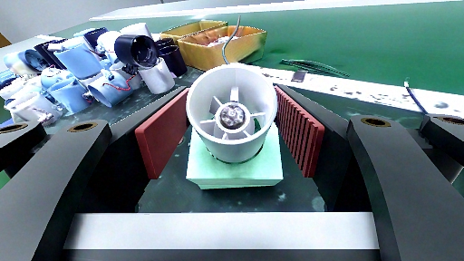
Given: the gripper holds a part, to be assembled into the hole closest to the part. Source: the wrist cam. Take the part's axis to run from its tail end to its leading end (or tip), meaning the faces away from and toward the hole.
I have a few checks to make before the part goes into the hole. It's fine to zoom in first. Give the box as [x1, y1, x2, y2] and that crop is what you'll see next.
[180, 70, 290, 180]
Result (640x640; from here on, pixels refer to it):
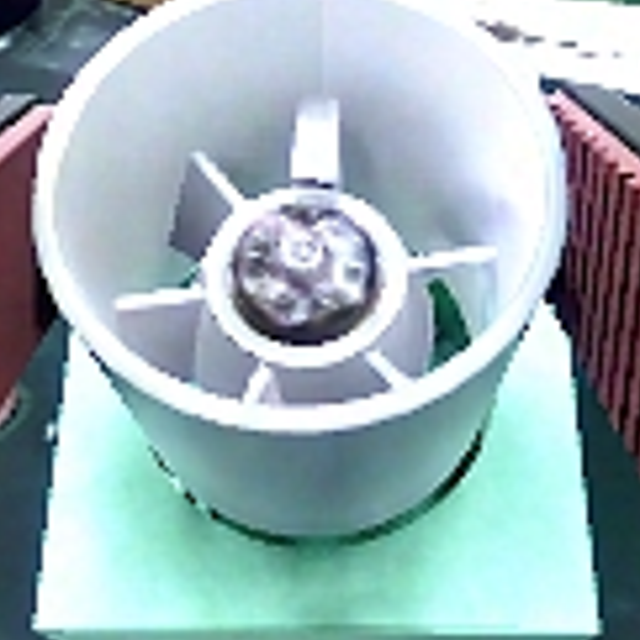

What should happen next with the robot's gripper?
Tilt the part's tail end 3 degrees to the far side, pivoting on its leading end. Shift the part 0.6 mm right. Then push it straight in.
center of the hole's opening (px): [316, 373]
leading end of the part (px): [310, 362]
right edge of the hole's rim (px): [493, 352]
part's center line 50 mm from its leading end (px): [300, 200]
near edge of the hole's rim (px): [336, 547]
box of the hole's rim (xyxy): [138, 222, 495, 548]
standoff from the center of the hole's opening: 3.5 mm
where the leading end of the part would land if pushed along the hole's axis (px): [311, 371]
